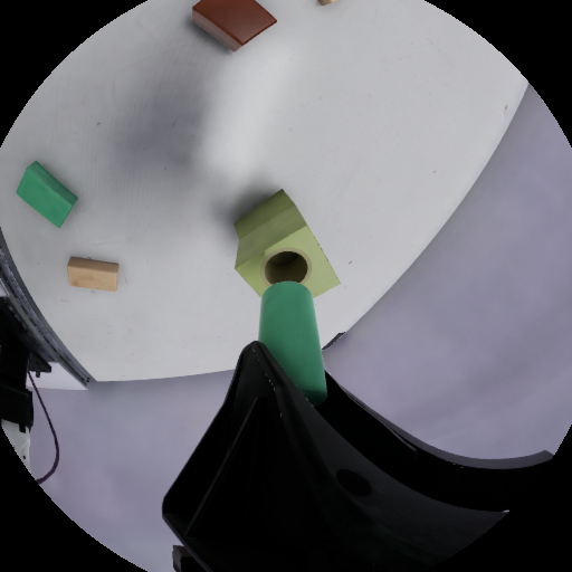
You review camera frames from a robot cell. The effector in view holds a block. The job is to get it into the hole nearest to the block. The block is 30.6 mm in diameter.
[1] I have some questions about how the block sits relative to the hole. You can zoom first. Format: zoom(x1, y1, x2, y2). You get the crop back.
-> zoom(170, 180, 420, 430)
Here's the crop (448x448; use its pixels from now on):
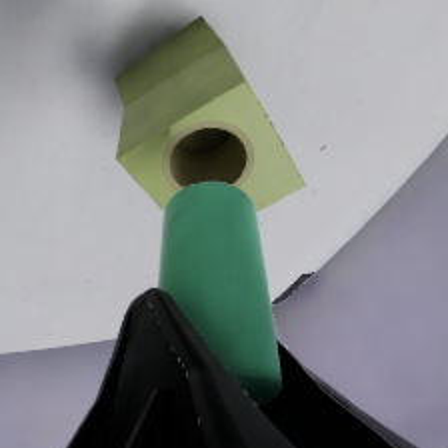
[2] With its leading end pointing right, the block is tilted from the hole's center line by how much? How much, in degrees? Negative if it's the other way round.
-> +6
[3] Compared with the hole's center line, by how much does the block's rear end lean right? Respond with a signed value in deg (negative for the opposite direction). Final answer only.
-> -6
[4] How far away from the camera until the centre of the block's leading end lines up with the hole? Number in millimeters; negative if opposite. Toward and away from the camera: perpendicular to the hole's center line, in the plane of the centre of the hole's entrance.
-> +6.2
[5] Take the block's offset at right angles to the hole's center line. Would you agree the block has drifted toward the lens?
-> Yes
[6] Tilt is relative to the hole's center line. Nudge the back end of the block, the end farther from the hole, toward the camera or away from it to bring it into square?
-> Toward the camera
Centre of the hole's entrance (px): (208, 162)
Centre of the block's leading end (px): (209, 214)
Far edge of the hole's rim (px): (214, 192)
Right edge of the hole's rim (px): (246, 154)
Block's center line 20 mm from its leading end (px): (211, 261)
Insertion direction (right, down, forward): [-0.12, -0.59, 0.80]
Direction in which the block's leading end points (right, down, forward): [-0.02, -0.64, 0.77]
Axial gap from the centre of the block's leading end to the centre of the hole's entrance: 40.6 mm
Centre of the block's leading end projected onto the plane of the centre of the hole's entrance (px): (197, 151)
